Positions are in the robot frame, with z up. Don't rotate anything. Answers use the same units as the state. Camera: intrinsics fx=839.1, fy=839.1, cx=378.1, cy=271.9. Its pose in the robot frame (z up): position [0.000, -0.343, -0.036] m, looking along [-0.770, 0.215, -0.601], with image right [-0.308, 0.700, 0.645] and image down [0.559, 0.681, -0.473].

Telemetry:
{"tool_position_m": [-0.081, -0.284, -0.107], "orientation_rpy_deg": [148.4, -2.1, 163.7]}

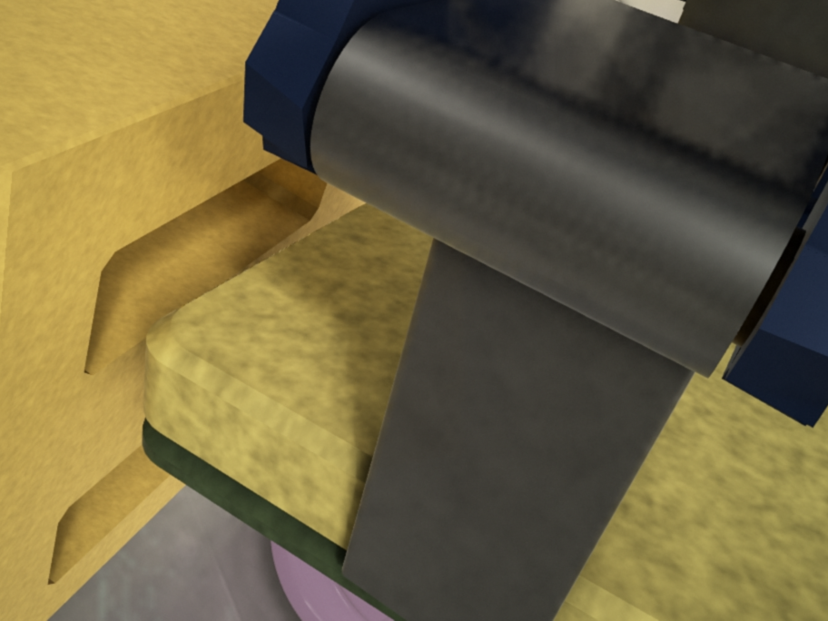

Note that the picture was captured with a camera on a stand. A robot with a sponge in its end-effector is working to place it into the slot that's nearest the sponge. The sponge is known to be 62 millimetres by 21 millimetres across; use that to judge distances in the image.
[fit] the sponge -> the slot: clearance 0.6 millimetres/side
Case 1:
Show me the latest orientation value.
[148.4, -2.1, 163.7]

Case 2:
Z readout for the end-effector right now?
-0.107 m

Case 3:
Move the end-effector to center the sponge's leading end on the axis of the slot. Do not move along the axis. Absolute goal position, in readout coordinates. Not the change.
[-0.084, -0.286, -0.102]
